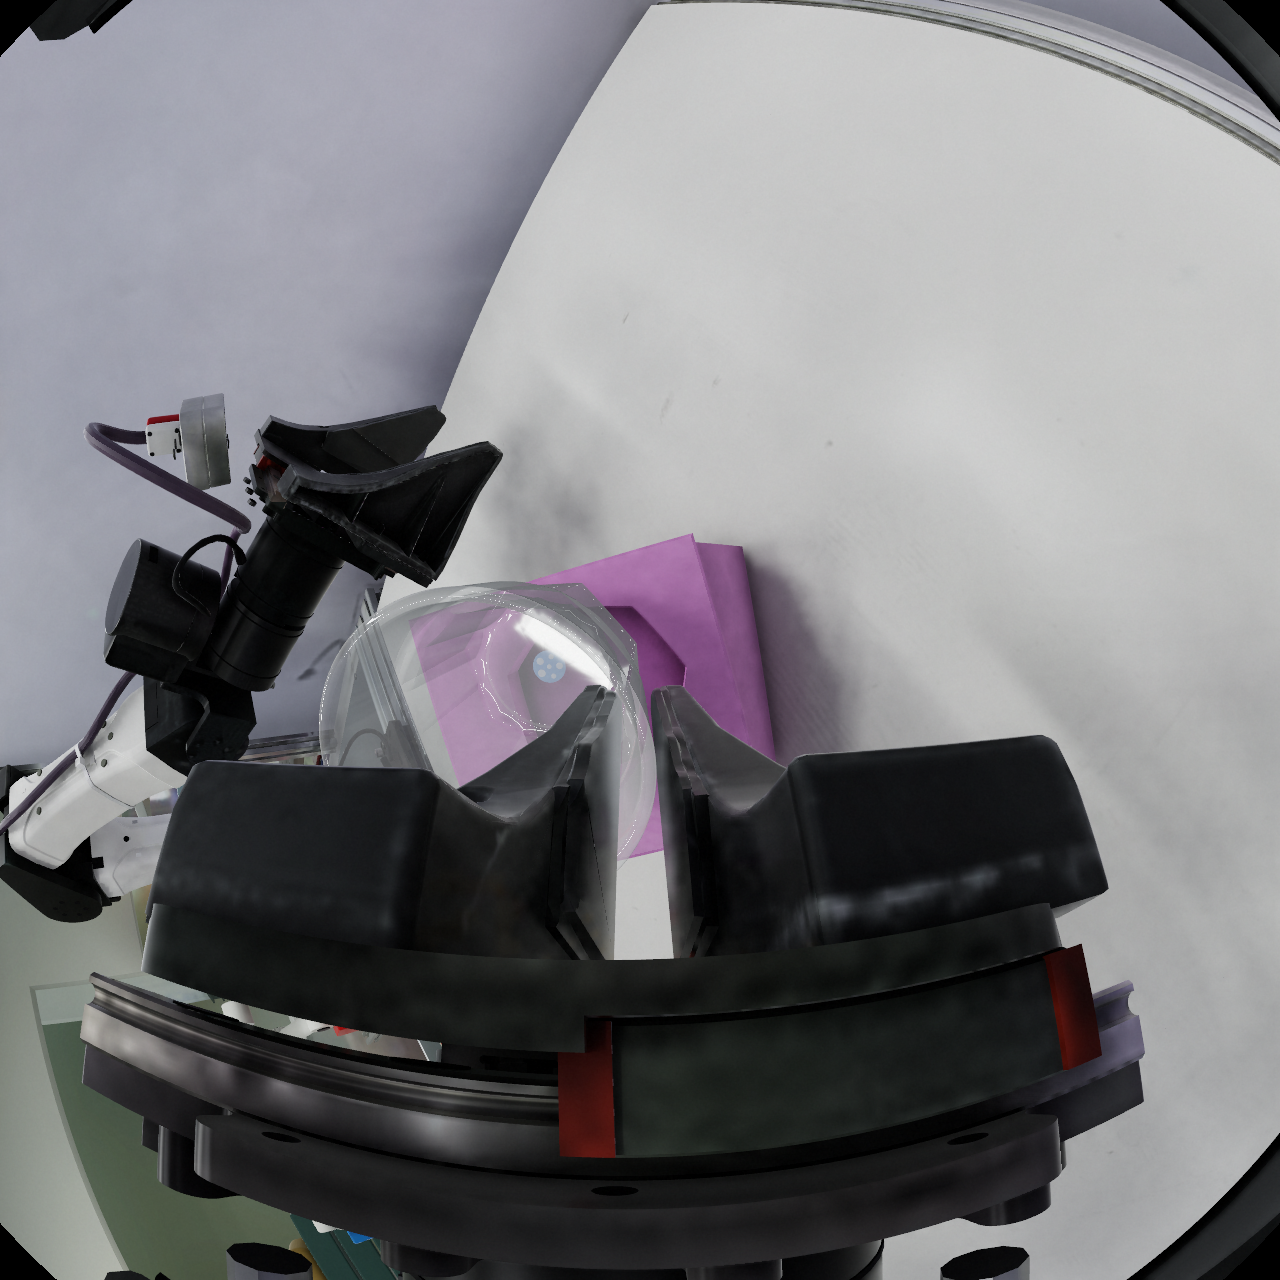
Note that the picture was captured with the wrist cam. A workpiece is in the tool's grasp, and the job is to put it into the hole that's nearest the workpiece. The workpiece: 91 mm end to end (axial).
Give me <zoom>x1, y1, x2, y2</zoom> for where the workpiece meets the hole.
<zoom>280, 420, 760, 900</zoom>
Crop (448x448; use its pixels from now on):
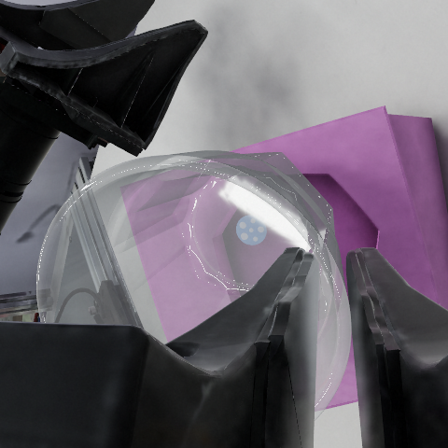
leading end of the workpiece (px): (252, 229)
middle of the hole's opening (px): (295, 254)
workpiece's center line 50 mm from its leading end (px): (220, 271)
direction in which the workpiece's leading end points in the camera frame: [0.06, -0.23, 0.97]

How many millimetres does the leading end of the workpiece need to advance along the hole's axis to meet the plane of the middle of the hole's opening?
Unclear from nearly end-on: about 0 to 11 mm. A look from the side would settle it.
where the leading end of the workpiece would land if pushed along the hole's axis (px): (255, 227)

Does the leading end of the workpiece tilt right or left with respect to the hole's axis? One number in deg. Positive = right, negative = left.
0

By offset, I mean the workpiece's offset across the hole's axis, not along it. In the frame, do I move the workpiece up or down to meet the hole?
down

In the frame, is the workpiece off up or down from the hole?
up

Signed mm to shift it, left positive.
-16.5 mm

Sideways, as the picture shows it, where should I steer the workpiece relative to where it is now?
Further right

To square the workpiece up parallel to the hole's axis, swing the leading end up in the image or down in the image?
down

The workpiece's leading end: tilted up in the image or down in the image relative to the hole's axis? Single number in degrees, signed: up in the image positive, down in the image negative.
9
